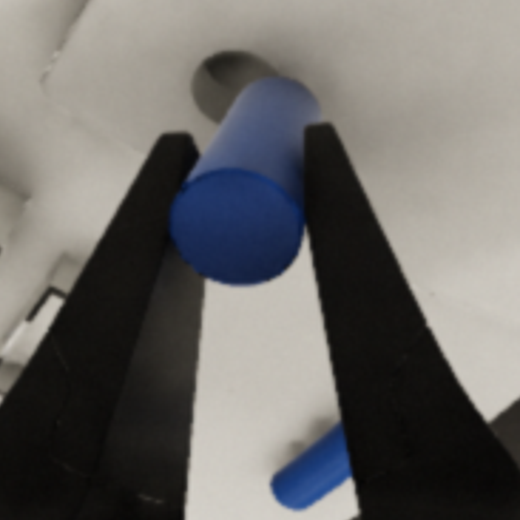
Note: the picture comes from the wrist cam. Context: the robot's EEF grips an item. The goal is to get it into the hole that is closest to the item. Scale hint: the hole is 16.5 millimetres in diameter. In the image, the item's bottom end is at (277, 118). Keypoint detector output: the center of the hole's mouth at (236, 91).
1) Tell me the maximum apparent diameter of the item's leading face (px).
90

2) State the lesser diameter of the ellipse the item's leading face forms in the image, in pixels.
84

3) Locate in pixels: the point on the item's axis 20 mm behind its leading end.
(264, 152)

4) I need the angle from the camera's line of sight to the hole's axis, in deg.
31

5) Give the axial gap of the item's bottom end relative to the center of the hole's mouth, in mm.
4.6

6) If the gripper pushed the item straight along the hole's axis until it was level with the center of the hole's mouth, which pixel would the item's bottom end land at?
(278, 105)

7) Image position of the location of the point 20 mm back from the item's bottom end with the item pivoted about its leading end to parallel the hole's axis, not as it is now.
(269, 183)

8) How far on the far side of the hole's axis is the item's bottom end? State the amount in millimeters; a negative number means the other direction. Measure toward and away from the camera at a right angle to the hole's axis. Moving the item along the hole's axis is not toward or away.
1.5

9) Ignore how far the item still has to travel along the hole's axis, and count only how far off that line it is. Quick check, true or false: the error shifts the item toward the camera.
False

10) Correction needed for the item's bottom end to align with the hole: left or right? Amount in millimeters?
8.0 mm left

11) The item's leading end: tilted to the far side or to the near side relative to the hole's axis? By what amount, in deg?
15° to the far side

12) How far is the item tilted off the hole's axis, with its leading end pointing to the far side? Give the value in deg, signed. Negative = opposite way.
15
